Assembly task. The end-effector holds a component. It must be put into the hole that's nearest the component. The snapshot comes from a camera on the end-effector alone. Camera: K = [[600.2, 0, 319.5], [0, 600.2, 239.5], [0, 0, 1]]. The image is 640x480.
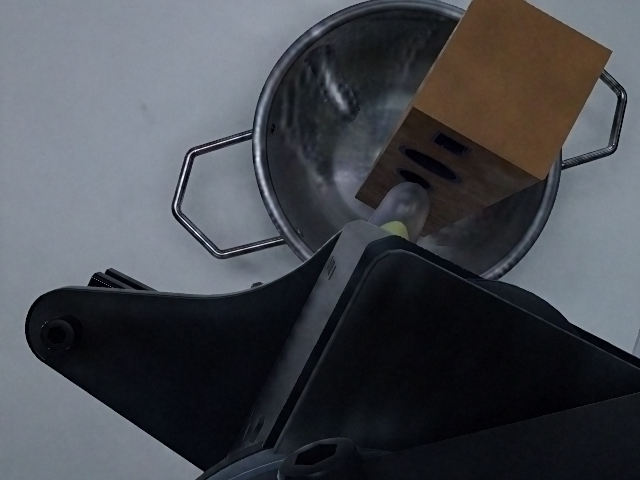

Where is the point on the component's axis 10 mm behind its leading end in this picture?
(397, 220)
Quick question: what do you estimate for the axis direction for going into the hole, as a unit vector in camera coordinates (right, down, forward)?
[0.50, -0.86, 0.12]
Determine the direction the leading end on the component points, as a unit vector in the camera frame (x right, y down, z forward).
[0.46, -0.85, -0.25]
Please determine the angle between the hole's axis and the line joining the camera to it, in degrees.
72
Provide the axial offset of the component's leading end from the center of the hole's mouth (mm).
5
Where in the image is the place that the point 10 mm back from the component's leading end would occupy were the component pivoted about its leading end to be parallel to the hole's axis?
(398, 220)
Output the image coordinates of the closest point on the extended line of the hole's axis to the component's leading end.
(420, 181)
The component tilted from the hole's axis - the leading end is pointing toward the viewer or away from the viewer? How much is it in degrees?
22° toward
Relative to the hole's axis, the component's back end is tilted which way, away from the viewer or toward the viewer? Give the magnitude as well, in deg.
22° away
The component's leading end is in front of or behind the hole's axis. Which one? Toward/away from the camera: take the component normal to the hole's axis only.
behind
